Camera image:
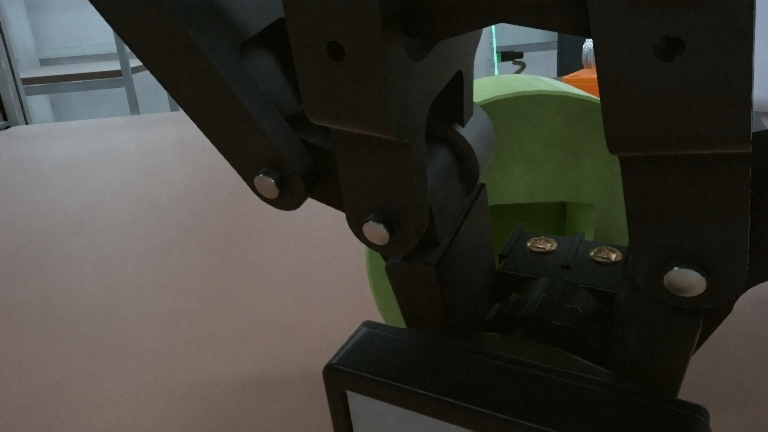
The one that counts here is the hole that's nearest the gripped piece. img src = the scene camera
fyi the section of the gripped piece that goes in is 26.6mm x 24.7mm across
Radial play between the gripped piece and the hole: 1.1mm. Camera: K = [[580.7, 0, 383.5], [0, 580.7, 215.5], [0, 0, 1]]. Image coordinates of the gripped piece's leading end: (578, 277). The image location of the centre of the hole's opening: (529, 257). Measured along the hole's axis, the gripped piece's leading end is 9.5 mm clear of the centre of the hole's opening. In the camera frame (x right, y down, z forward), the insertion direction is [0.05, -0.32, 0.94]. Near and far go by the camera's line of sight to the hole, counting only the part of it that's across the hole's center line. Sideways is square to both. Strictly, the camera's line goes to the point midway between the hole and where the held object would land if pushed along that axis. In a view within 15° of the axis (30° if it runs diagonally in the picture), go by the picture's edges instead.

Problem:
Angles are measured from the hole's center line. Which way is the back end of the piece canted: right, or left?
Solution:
It's canted left.
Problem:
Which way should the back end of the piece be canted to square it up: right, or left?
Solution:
It should be canted right.
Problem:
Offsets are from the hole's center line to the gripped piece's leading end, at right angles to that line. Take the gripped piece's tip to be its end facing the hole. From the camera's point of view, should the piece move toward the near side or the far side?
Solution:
Toward the near side.
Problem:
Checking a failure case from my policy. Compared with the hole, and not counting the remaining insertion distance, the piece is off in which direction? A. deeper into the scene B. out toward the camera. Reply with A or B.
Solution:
A
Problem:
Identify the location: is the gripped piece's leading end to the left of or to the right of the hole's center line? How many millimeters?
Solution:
7.4 mm right
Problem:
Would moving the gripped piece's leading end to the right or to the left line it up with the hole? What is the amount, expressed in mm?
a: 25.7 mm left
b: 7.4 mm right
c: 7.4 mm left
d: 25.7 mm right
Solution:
c
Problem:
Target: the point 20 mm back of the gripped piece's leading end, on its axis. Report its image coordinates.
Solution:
(555, 332)
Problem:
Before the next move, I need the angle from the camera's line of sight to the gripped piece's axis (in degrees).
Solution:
35
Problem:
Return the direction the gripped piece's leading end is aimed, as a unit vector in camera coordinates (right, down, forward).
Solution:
[0.47, -0.45, 0.76]
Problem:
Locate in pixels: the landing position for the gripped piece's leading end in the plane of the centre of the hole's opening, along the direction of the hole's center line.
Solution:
(567, 259)
